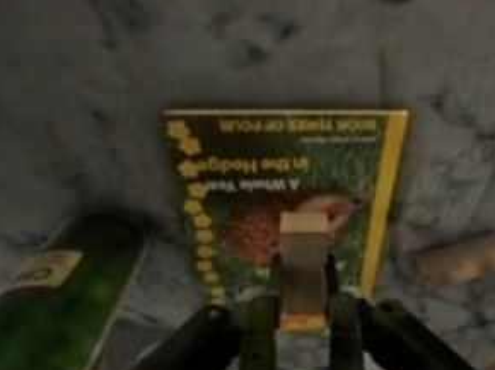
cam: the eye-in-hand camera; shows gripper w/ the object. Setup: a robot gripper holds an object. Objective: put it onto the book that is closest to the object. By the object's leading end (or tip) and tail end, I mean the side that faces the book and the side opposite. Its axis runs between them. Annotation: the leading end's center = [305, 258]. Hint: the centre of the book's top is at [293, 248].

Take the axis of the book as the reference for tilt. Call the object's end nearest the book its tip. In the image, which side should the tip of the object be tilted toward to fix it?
Left

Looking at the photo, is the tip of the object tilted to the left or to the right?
To the right.

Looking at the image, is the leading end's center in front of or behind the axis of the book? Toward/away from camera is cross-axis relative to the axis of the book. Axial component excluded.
In front

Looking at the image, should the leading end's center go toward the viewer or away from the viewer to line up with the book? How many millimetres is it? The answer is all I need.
11 mm away

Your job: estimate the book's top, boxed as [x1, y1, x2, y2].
[160, 114, 410, 338]

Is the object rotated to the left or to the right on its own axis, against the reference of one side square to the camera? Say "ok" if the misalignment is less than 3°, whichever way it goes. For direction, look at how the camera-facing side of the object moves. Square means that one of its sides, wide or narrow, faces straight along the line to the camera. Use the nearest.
ok

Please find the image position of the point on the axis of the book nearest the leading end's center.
[295, 271]

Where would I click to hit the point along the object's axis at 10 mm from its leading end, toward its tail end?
[305, 271]

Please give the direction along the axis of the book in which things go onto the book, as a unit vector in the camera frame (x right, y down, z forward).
[-0.14, -0.51, 0.85]

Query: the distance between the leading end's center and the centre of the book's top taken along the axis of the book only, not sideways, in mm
20

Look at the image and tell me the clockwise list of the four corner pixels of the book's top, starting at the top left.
[160, 114], [410, 114], [365, 322], [213, 338]

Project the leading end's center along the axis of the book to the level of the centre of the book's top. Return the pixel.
[302, 235]
